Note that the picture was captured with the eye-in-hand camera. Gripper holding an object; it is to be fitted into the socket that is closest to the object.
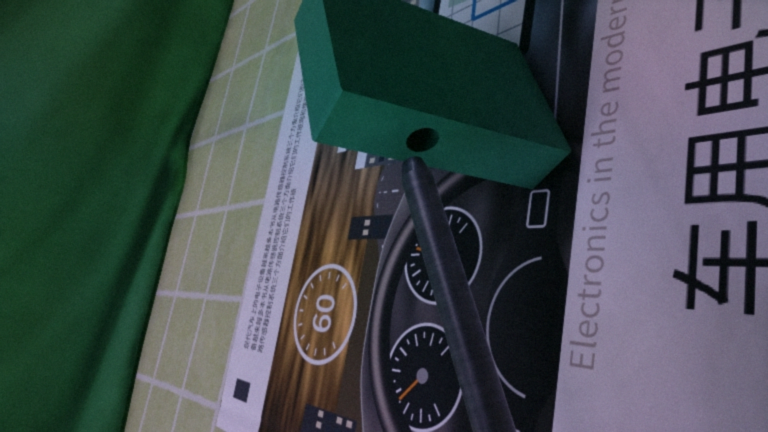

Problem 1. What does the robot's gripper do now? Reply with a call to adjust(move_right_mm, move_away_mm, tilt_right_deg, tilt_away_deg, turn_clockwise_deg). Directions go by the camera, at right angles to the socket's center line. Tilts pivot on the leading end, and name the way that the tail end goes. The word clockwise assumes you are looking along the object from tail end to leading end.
adjust(3.1, 2.5, -1, -5, 0)
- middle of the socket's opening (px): [422, 140]
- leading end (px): [412, 163]
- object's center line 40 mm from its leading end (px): [475, 368]
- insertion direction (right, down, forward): [-0.18, -0.80, 0.57]
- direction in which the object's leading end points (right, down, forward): [-0.21, -0.83, 0.51]
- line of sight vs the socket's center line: 49°
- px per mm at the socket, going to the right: 5.0
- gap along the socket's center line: 7 mm
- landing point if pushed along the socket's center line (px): [405, 136]
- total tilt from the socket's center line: 5°
